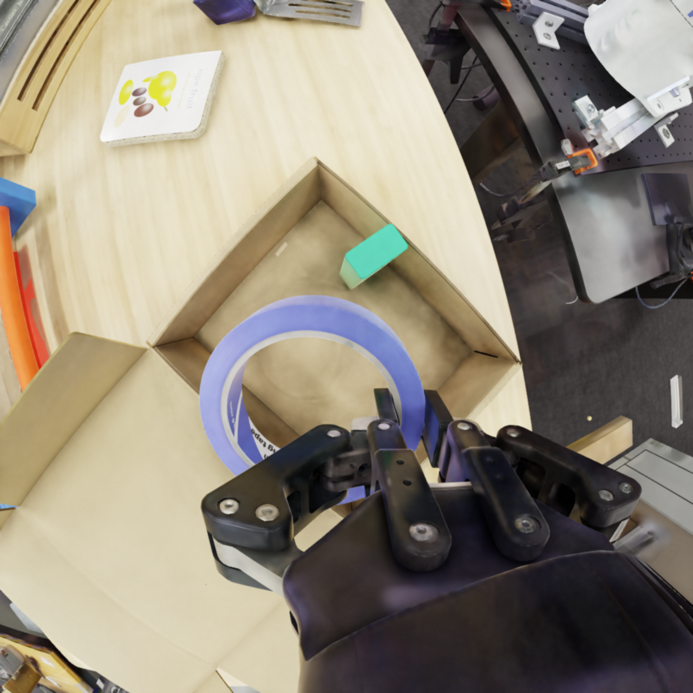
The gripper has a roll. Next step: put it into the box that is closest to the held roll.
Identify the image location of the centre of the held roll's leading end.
[314, 396]
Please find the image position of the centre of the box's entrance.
[336, 354]
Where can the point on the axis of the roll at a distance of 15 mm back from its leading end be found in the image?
[311, 410]
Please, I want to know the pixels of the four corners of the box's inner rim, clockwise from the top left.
[319, 161], [517, 360], [353, 525], [150, 347]
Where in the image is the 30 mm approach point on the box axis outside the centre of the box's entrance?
[337, 362]
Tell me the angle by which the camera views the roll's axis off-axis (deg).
25
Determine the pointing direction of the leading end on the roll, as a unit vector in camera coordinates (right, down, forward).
[0.00, -0.29, 0.96]
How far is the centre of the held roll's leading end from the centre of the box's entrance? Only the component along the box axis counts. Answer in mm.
Hard to tell from nearly end-on: probably 8 to 28 mm. A side view would settle it.
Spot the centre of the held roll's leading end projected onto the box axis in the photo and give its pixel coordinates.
[337, 358]
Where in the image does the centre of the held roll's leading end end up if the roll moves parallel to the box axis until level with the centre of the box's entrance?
[315, 389]
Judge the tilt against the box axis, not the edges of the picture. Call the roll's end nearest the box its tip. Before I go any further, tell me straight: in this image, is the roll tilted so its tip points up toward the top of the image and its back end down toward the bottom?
Yes
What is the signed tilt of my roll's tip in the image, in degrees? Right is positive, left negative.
3°
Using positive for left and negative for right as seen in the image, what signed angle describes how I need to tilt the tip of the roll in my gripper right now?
3°
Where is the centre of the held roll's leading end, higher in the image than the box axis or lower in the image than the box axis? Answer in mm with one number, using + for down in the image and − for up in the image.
19
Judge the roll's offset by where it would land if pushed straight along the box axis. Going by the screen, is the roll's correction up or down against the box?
The correction is up on the screen.
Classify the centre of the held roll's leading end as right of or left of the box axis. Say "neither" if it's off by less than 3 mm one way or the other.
Left
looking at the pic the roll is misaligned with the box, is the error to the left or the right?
to the left
